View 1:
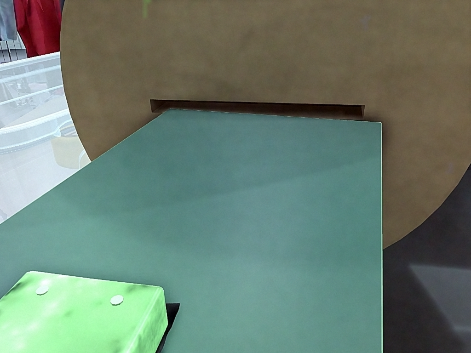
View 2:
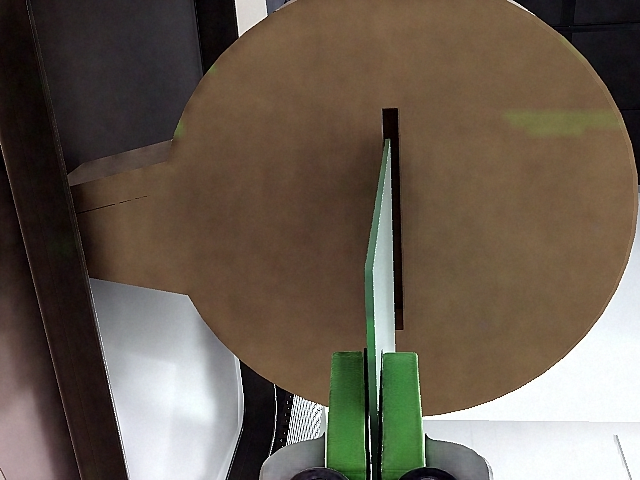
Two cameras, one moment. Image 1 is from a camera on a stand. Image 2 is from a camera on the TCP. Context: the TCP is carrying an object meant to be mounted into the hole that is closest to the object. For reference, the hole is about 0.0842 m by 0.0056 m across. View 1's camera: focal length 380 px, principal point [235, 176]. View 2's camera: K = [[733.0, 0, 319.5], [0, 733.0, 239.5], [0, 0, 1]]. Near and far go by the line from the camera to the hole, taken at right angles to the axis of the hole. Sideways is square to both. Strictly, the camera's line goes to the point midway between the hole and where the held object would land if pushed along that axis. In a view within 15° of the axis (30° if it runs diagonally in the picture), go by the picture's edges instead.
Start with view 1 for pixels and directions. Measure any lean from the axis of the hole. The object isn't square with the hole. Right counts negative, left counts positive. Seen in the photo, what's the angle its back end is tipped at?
4°

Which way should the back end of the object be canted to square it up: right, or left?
It should be canted right.

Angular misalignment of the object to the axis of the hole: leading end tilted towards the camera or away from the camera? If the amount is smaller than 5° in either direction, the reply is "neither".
neither

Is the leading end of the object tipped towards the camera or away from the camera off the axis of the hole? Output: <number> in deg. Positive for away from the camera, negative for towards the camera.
-3

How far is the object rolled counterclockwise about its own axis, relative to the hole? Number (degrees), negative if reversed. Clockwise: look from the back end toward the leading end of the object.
0

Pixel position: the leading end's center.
[266, 116]

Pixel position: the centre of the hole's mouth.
[250, 109]

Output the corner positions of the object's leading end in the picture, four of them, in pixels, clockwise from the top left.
[170, 108], [381, 122], [380, 126], [170, 112]

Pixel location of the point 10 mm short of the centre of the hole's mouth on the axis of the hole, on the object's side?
[244, 117]

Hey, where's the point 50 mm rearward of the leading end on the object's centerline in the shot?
[219, 179]

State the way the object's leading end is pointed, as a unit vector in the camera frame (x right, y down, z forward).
[0.32, -0.46, 0.83]

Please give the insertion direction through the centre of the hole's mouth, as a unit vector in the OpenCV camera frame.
[0.24, -0.46, 0.85]

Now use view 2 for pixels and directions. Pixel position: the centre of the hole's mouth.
[392, 226]

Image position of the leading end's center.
[390, 252]

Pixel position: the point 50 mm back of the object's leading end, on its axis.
[386, 311]

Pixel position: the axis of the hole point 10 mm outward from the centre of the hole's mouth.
[392, 237]

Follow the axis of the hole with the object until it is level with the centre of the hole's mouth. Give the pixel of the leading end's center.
[390, 245]

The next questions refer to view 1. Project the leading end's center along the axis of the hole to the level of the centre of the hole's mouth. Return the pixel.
[269, 112]
